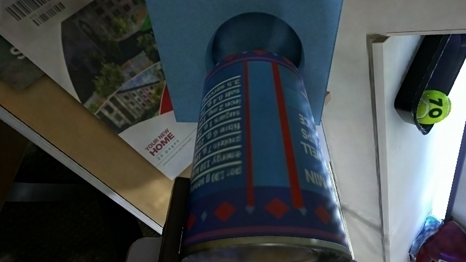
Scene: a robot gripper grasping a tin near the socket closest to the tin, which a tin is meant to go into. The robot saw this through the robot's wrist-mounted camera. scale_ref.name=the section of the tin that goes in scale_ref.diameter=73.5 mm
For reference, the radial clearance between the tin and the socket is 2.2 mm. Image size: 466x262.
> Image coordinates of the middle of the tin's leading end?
x=252, y=93
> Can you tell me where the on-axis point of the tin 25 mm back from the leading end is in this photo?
x=254, y=118
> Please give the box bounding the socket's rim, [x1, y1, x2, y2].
[205, 12, 304, 109]
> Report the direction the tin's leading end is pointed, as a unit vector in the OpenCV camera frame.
[0.01, -0.78, 0.62]
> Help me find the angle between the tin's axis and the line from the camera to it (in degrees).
42°
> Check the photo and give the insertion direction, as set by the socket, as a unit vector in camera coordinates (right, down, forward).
[0.14, -0.59, 0.79]
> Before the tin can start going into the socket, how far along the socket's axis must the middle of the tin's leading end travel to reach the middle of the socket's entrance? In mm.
21.2 mm
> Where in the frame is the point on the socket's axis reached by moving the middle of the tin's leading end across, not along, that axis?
x=251, y=77
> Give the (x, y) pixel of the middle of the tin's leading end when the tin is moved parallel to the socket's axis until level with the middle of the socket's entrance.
x=254, y=81
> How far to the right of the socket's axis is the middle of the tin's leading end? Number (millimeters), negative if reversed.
2.9
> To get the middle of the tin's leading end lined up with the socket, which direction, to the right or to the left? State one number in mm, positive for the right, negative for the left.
-2.9
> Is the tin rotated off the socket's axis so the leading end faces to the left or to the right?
Left
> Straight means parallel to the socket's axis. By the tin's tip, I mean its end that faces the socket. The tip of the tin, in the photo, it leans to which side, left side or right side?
left
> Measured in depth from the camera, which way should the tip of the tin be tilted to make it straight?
Away from the camera
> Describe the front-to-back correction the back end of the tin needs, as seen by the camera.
Leaning toward the camera
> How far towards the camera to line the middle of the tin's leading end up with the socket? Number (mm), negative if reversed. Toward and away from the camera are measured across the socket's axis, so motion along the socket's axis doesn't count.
12.2
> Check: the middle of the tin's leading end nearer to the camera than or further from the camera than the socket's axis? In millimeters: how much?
Further, 12.2 mm
